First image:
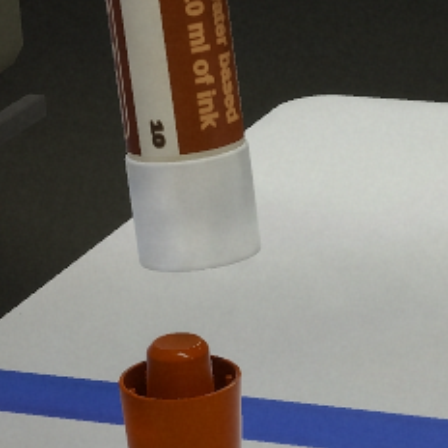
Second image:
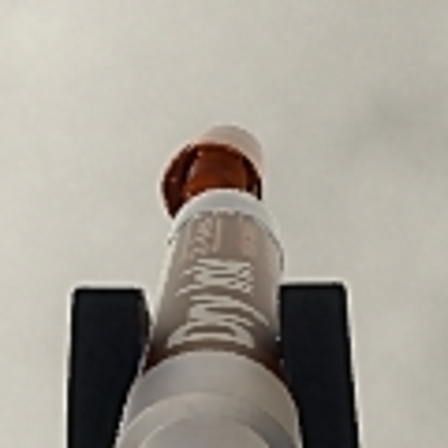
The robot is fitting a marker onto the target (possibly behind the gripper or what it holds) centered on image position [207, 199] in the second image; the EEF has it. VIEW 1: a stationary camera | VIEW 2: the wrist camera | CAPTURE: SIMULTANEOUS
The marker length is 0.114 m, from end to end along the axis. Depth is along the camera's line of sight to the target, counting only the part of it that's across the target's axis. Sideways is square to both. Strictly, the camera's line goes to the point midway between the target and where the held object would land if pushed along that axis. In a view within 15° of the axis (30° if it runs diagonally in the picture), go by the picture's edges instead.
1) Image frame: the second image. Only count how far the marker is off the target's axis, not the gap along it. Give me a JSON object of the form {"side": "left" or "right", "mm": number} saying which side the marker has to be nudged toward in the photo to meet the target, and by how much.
{"side": "left", "mm": 5.6}
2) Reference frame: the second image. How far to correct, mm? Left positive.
5.6 mm
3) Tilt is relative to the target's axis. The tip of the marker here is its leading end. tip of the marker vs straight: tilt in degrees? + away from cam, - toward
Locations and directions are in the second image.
+6.2°
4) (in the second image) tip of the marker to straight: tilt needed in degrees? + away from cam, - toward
-6.2°
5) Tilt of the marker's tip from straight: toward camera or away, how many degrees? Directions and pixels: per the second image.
Away, 6.2°
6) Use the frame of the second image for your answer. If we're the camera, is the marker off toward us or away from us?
away from us
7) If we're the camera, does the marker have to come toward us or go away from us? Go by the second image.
toward us
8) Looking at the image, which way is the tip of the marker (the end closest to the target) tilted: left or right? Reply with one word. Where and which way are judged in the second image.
left
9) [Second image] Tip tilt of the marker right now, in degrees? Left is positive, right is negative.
+3.7°
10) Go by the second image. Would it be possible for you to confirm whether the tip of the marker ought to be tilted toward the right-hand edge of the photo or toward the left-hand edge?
It ought to be tilted toward the right-hand edge.
